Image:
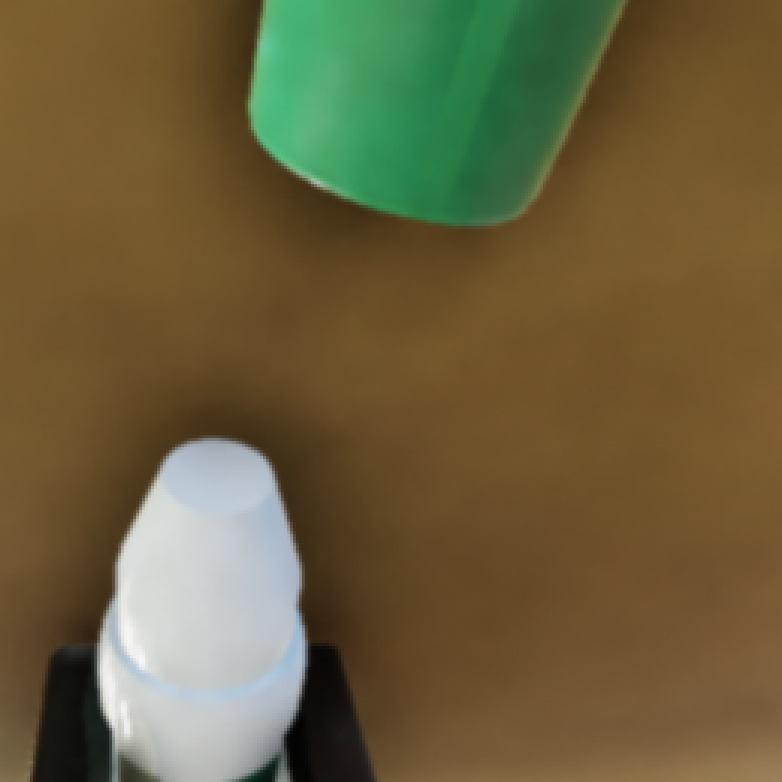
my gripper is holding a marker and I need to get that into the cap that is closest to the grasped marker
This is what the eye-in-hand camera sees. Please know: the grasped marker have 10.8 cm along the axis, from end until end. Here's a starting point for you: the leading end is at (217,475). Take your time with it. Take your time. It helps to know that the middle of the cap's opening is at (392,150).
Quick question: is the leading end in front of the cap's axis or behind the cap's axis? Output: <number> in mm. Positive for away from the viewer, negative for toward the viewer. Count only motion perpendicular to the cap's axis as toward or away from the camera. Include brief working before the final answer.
Leading end at (217,475), cap at (392,150)
Gap along the axis ≈ 27.1 mm
Pushed straight in, it lands at (312,121)
Its miss has a component of 5.3 px away from the viewer
Scale that way ≈ 6.53 px/mm
Offset = 5.3 / 6.53 = 0.8 mm
=> 0.8
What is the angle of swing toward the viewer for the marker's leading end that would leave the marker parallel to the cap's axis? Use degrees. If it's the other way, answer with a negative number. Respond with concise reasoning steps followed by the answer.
Leading end at (217,475)
30 mm back along its center line: (197,712)
If it were straight, that would be at (153,699)
The difference has a component of 0.5 px toward the viewer
At about 8.83 px/mm, that's 0.5 / 8.83 = 0.1 mm
Its back end leans asin(0.1 / 30) = 0° that way
=> 0
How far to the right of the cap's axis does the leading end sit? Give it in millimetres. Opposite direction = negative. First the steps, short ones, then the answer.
Leading end at (217,475), cap at (392,150)
Gap along the axis ≈ 27.1 mm
Pushed straight in, it lands at (312,121)
Its miss has a component of 84.9 px to the left
Scale that way ≈ 18.35 px/mm
Offset = 84.9 / 18.35 = 4.6 mm
=> -4.6
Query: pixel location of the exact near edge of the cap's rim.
(383,206)
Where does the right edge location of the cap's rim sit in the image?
(520,191)
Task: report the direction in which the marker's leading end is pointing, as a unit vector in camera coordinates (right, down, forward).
[0.05, -0.82, -0.57]
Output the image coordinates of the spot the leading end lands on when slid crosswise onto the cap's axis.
(277,502)
